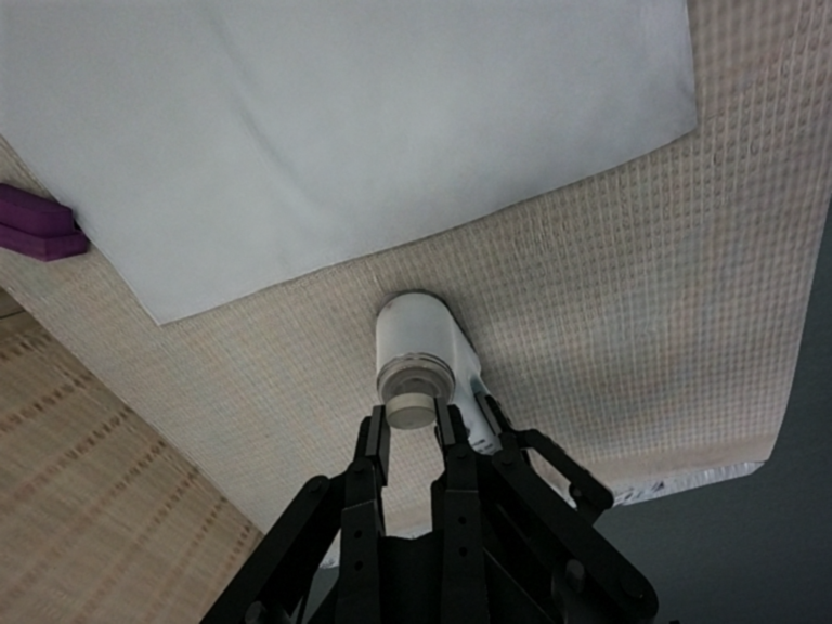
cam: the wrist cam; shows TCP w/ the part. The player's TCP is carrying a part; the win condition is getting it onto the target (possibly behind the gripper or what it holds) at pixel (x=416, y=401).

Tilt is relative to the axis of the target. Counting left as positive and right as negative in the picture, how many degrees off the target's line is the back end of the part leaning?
-6°
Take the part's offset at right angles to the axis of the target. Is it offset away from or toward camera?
Toward
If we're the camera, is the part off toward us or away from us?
toward us
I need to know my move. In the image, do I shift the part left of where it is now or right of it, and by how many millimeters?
Right of it, 4 mm
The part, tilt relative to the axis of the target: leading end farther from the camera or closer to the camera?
Closer
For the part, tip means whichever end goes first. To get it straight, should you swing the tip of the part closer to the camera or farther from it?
farther
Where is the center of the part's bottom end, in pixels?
(410, 405)
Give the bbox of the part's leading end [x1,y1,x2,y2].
[385, 393, 435, 417]
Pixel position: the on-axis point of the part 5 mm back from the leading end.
(411, 413)
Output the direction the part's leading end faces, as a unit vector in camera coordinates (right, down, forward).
[-0.10, -0.69, 0.72]
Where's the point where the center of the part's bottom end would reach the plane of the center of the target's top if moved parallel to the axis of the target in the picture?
(410, 391)
